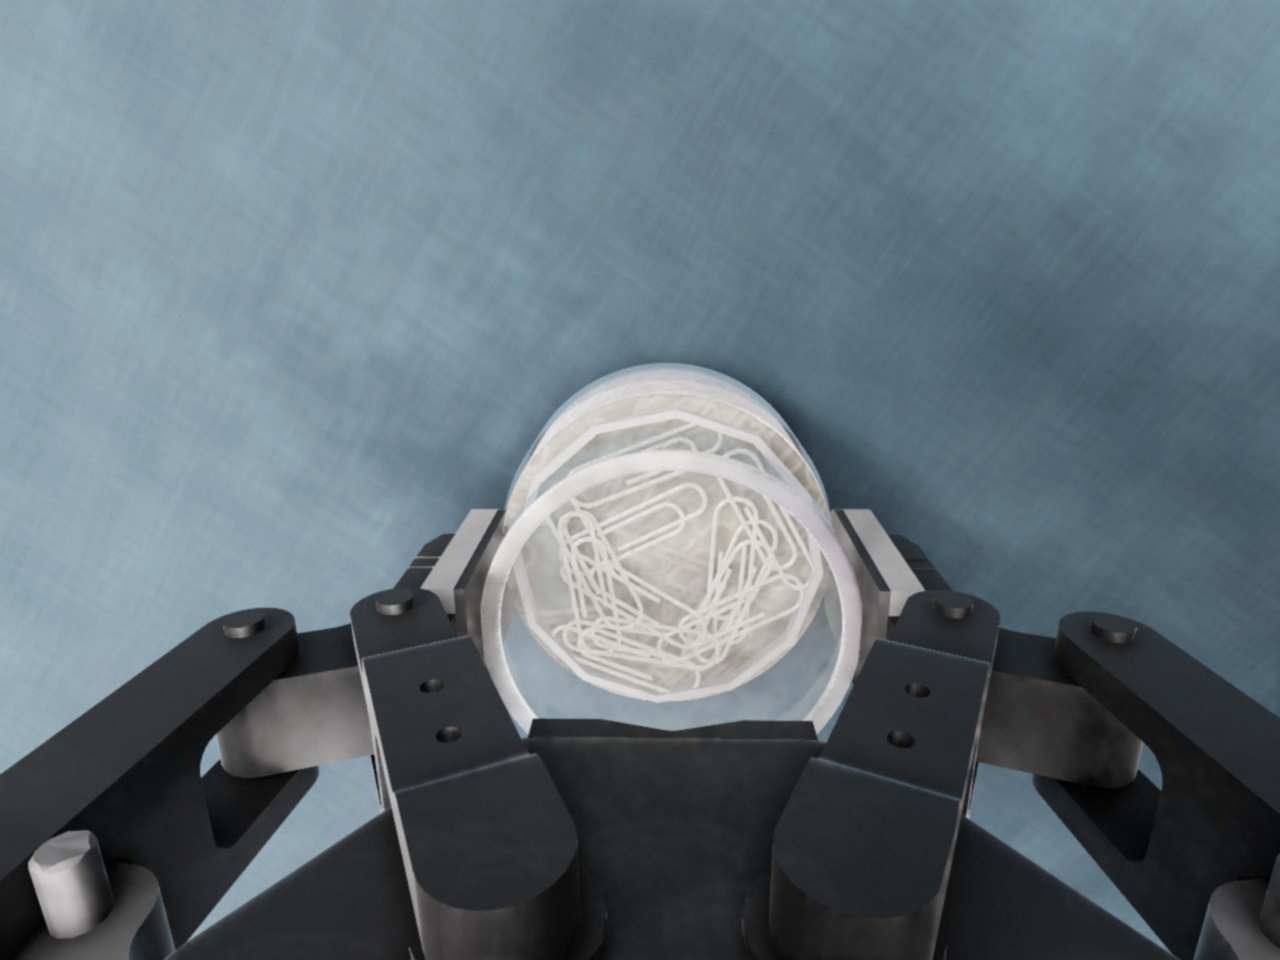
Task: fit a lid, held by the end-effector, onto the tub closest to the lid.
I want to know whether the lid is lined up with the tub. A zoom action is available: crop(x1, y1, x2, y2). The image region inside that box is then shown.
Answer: crop(330, 290, 900, 860)
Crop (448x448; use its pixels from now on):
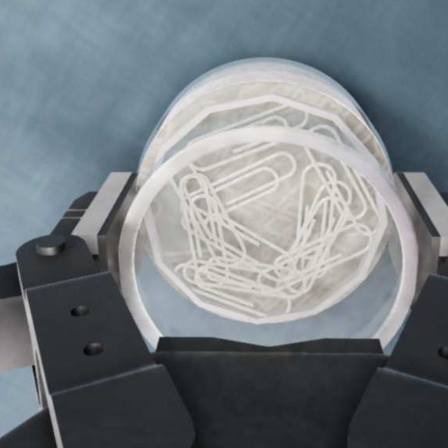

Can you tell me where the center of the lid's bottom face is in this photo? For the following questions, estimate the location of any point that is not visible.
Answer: (267, 245)

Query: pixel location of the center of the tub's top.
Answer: (264, 215)

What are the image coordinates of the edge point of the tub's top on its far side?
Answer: (266, 324)

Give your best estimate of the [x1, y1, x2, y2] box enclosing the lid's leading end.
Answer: [130, 112, 406, 361]

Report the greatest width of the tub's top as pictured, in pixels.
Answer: 246 px

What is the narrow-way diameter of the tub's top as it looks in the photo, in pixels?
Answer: 225 px

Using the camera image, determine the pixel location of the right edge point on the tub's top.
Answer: (388, 213)

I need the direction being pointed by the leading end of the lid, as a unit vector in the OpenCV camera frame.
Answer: [0.03, -0.31, 0.95]

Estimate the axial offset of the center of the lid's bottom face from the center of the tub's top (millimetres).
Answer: 2.0 mm

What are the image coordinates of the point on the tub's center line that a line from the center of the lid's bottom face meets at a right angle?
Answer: (264, 219)

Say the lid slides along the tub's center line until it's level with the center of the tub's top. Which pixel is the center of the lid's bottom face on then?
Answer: (266, 241)

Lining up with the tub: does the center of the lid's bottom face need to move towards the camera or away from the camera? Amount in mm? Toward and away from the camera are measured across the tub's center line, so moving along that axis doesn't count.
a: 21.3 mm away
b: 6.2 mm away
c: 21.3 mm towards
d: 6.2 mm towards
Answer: d

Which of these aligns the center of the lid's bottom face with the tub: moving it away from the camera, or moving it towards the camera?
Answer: Towards

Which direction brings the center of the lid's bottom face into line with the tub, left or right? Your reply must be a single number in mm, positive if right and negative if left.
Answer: -0.4

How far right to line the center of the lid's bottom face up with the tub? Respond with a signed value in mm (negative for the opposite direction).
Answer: -0.4

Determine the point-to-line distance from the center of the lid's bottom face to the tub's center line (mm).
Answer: 6.2 mm
